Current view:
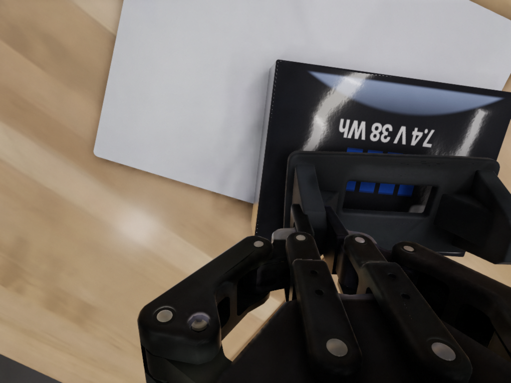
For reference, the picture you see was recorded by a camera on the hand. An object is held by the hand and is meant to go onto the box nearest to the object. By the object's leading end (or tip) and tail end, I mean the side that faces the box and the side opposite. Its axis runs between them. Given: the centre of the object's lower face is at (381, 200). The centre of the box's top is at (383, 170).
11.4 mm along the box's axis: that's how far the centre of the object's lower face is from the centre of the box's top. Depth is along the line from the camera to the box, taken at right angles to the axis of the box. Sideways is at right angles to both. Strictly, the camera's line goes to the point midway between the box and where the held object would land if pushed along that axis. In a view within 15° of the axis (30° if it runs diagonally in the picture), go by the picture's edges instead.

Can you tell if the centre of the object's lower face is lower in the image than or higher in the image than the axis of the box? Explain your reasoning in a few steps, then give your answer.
Leading end at (381, 200), box at (383, 170)
Gap along the axis ≈ 11.4 mm
Pushed straight on, it lands at (373, 195)
Its miss has a component of 26.4 px down in the image
Scale that way ≈ 1.4 px/mm
Offset = 26.4 / 1.4 = 18.9 mm
So: Lower
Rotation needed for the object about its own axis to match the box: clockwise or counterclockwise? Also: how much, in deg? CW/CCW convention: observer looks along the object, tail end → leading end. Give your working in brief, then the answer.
Across its leading end, its midline runs from (372, 242) to (392, 151)
Matched to the box, that would run from (368, 242) to (396, 152)
So it's rolled about 5° counterclockwise
So: 5 deg clockwise
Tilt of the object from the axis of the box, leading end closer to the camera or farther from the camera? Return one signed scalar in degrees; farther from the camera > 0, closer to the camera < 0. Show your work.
Leading end at (381, 200)
50 mm back along its center line: (419, 237)
If it were straight, that would be at (429, 228)
The difference has a component of 2.7 px closer to the camera
At about 1.64 px/mm, that's 2.7 / 1.64 = 1.6 mm
Its tail end leans asin(1.6 / 50) = 2° that way, so its leading end points farther from the camera
So: 2
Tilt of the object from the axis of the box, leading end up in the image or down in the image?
Up
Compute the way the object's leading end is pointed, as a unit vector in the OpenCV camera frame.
[0.01, -0.37, 0.93]
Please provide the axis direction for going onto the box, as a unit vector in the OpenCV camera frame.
[-0.08, -0.27, 0.96]
